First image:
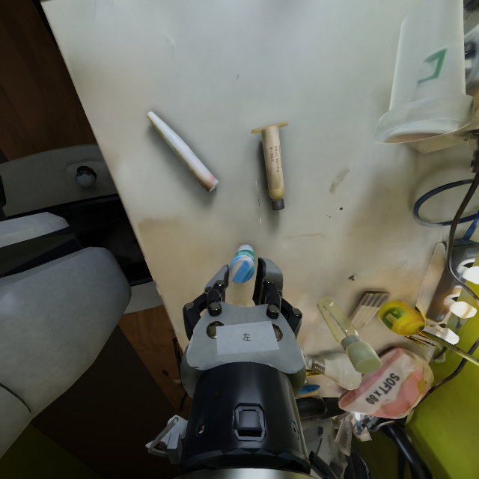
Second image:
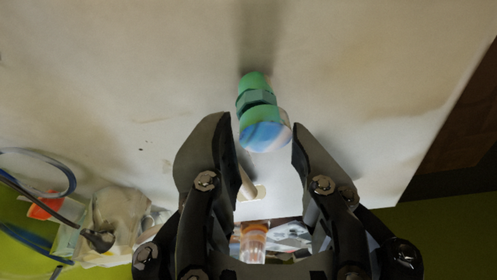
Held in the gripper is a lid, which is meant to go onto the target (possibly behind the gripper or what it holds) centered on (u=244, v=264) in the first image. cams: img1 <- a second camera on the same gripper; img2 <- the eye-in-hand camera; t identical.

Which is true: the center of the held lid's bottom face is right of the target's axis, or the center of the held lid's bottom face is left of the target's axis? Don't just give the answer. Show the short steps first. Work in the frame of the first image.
Leading end at (241,266), target at (244,264)
Gap along the axis ≈ 5.3 mm
Pushed straight on, it lands at (241,264)
Its miss has a component of 2.5 px left
Scale that way ≈ 0.77 px/mm
Offset = 2.5 / 0.77 = 3.2 mm
Answer: Left
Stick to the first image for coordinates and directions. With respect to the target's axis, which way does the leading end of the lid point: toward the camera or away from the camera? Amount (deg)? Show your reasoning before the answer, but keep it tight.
If it were straight, the lid would be seen about 31° from end-on
It's seen about 29° from end-on
Its rear end leans 31 - 29 = 2° toward the camera, so its leading end points away from the camera
Answer: Away, 2°
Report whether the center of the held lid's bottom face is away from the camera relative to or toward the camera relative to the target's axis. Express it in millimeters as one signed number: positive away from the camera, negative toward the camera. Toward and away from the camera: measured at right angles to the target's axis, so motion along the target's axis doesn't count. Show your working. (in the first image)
The first image: leading end at (241,266), target at (244,264)
The second image: leading end at (263,122), target at (258,116)
Let g be the gap along the axis, d the offset away from the first image's camera, and s the offset to the right in the first image
s ≈ -3.3 mm
In the first image it looks 2.2 mm out along the axis: 0.51 g + 0.86 d + 0.01 s = 2.2
In the second image it looks 3.8 mm out along the axis: 0.7 g - 0.71 d + 0.08 s = 3.8
Solving: g = 5.3 mm, d = -0.5 mm
Answer: -0.5
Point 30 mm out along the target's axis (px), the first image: (244,278)
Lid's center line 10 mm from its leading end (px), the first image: (241,270)
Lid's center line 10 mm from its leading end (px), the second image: (264,135)
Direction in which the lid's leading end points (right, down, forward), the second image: [0.01, -0.81, 0.59]
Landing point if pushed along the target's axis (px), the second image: (263,116)
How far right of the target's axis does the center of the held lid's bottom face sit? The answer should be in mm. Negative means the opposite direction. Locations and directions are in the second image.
3.3
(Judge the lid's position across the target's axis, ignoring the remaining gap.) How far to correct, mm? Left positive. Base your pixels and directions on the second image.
3.3 mm
